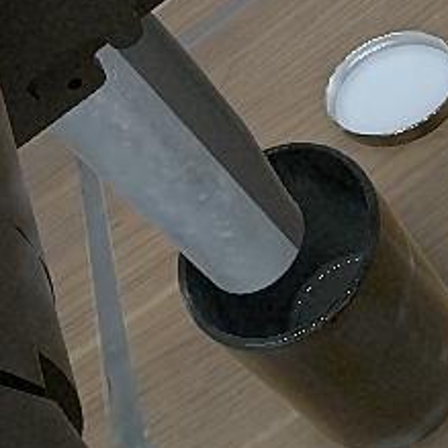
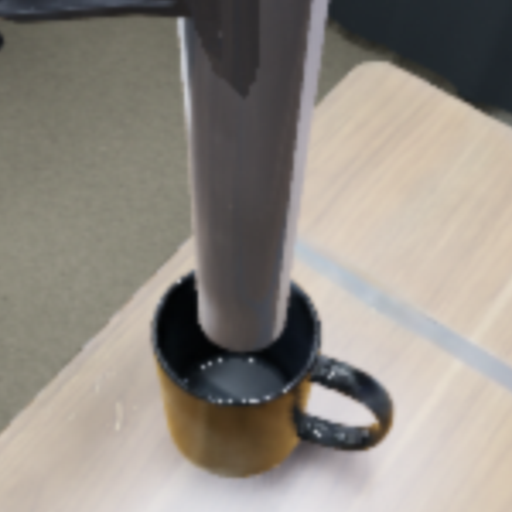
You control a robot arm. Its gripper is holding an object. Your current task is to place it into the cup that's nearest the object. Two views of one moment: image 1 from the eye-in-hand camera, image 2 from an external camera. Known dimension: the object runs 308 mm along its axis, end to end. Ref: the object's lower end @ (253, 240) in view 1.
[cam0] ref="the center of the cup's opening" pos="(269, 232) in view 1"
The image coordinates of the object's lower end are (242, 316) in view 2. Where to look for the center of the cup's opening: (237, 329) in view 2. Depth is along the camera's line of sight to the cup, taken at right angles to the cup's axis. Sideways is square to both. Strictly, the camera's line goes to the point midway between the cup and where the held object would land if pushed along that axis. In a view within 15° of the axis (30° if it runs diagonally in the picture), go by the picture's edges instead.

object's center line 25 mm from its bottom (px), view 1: (221, 206)
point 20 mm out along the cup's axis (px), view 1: (245, 205)
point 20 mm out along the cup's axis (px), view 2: (237, 306)
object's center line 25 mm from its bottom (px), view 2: (243, 287)
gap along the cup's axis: 2.8 mm
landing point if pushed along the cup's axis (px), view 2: (242, 319)
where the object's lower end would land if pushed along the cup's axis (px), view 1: (257, 243)
